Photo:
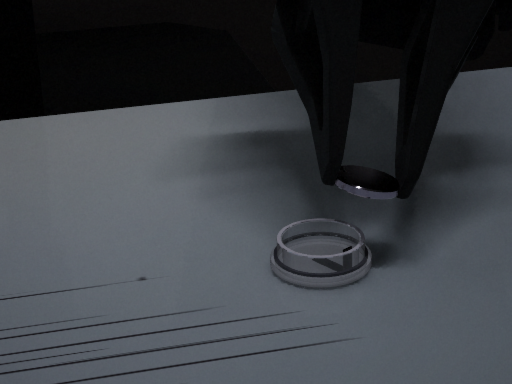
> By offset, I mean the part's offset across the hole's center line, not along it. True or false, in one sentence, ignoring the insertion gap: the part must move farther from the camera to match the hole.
False, it must not move farther from the camera.

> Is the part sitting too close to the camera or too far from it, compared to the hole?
Too far

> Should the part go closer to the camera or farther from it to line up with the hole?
Closer

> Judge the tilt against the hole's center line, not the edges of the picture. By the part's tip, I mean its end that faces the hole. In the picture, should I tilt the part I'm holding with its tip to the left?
No

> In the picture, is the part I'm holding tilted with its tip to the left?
Yes

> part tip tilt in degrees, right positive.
-11.8

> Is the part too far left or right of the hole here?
right

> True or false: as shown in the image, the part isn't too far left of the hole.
True

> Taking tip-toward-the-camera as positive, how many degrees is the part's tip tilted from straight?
4.4 degrees
